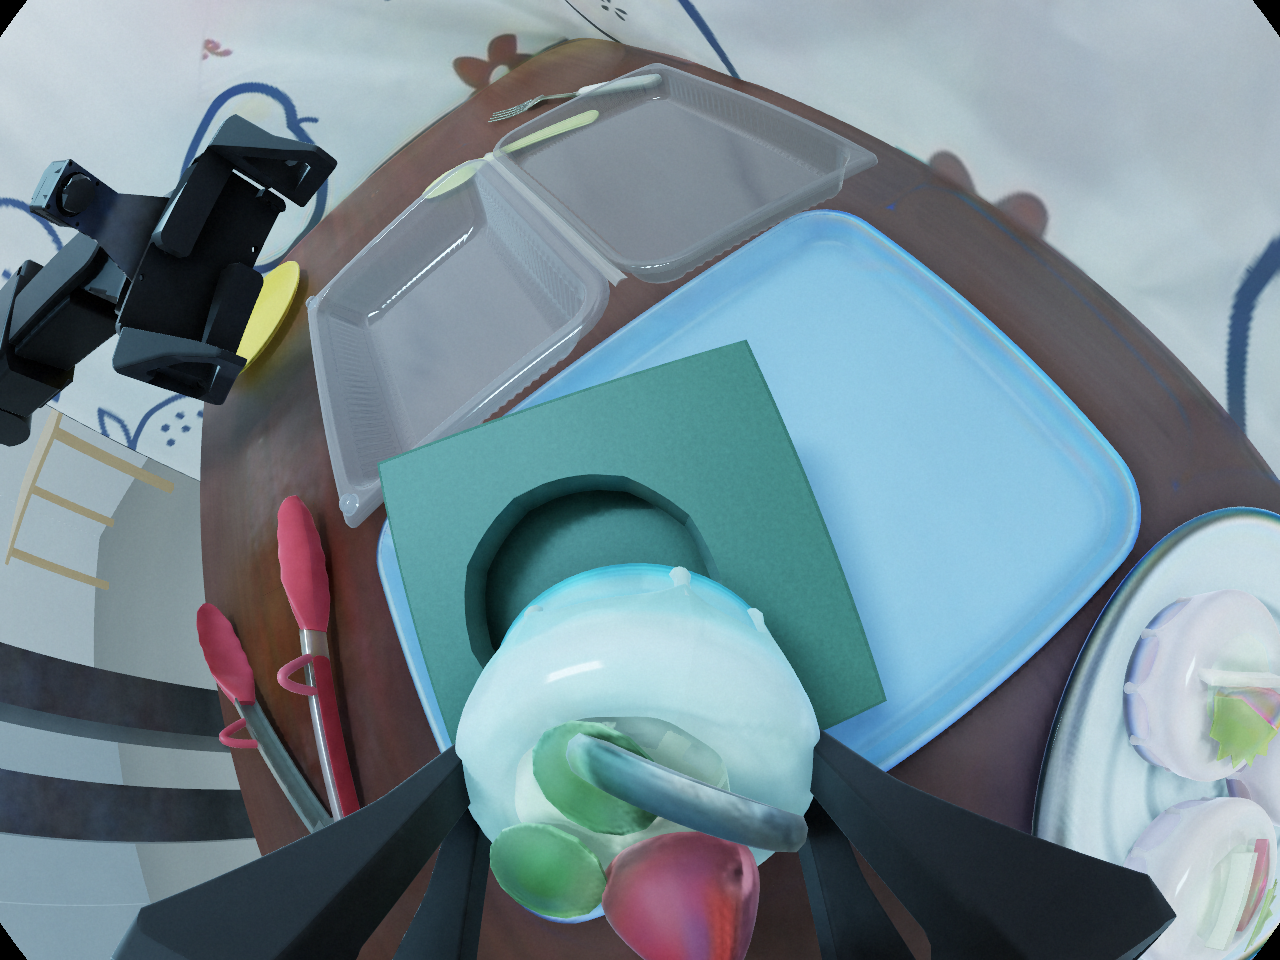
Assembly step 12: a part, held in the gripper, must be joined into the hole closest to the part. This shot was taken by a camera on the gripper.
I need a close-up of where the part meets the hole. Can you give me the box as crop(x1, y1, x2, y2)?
crop(310, 170, 1100, 960)
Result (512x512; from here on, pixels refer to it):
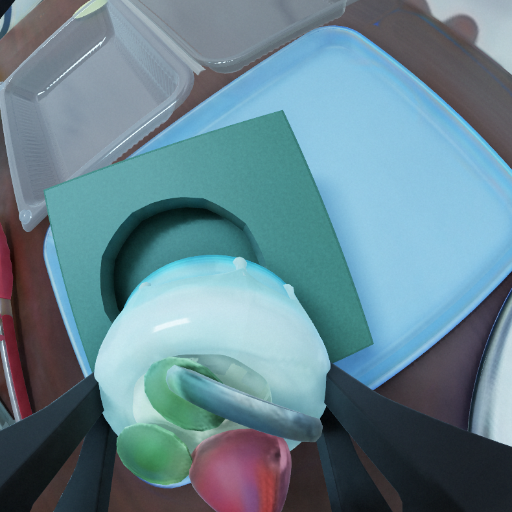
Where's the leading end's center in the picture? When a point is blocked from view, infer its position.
[212, 343]
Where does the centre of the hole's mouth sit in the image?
[181, 280]
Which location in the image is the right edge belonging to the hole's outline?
[268, 279]
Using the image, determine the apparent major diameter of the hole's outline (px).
168
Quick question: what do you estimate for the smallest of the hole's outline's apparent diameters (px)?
165
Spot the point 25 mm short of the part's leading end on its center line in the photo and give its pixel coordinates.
[212, 388]
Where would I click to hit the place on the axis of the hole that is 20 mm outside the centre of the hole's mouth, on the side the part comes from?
[175, 279]
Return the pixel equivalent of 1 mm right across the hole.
2.5
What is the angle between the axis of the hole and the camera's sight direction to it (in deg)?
6
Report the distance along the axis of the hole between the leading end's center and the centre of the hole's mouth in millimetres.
Unclear from nearly end-on: probably 9 to 24 mm. A look from the side would help.
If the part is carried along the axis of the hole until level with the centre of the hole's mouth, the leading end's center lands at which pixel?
[213, 336]
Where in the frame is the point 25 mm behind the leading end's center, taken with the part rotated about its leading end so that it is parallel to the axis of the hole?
[211, 357]
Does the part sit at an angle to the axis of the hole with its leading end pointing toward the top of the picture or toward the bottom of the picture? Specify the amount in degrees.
23° up
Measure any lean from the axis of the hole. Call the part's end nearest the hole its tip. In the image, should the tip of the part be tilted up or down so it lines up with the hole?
down
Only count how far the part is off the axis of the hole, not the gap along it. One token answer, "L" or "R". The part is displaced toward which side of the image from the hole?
R
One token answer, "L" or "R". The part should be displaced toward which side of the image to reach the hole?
L
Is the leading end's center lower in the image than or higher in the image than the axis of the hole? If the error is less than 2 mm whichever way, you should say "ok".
Lower
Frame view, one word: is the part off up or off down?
down
